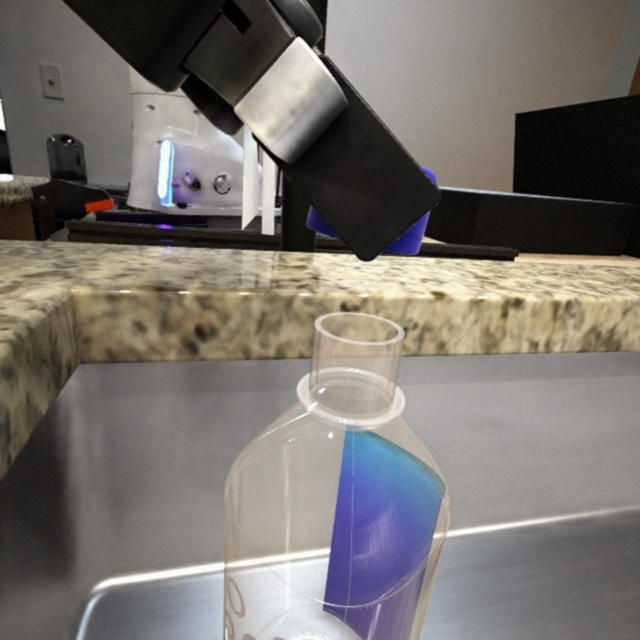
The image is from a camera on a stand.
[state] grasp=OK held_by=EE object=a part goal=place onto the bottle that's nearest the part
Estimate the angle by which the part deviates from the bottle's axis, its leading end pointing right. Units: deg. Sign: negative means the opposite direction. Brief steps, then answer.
Leading end at (361, 238)
10 mm back along its center line: (372, 200)
If it were straight, that would be at (366, 199)
The difference has a component of 5.6 px right
At about 3.97 px/mm, that's 5.6 / 3.97 = 1.4 mm
Its tail end leans asin(1.4 / 10) = 8° that way, so its leading end points left
Final answer: -8

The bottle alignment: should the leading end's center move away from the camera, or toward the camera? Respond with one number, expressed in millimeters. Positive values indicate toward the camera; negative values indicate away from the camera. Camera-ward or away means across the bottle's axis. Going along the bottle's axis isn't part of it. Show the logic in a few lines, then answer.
Leading end at (361, 238), bottle at (359, 327)
Gap along the axis ≈ 24.3 mm
Pushed straight on, it lands at (351, 325)
Its miss has a component of 0.1 px away from the camera
Scale that way ≈ 1.22 px/mm
Offset = 0.1 / 1.22 = 0.1 mm
Final answer: 0.1

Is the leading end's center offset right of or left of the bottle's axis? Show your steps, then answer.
Leading end at (361, 238), bottle at (359, 327)
Gap along the axis ≈ 24.3 mm
Pushed straight on, it lands at (351, 325)
Its miss has a component of 8.1 px left
Scale that way ≈ 3.59 px/mm
Offset = 8.1 / 3.59 = 2.3 mm
Final answer: Left

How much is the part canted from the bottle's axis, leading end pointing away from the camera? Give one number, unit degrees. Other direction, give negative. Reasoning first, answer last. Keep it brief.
If it were straight, the part would be seen about 82° from end-on
It's seen about 84° from end-on
Its tail end leans 84 - 82 = 2° away from the camera, so its leading end points toward the camera
Final answer: -2

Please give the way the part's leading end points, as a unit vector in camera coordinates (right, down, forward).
[-0.23, 0.92, 0.31]

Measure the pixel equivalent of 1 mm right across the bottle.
3.6
